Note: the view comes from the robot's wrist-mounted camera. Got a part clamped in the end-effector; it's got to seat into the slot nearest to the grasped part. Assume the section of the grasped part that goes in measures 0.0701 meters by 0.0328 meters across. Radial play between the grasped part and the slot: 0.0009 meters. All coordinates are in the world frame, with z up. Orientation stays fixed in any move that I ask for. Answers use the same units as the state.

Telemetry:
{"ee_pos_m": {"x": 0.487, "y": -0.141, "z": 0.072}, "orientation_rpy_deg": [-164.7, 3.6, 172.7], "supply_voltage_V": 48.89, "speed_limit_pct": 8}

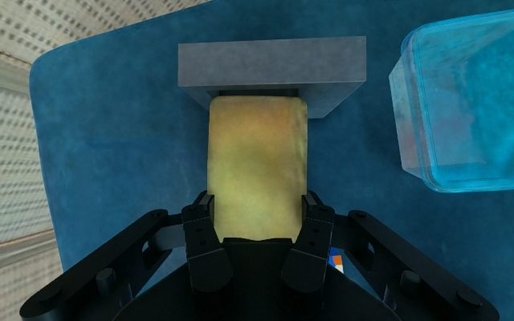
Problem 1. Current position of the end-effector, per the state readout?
{"x": 0.487, "y": -0.141, "z": 0.072}

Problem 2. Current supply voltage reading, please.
48.89 V
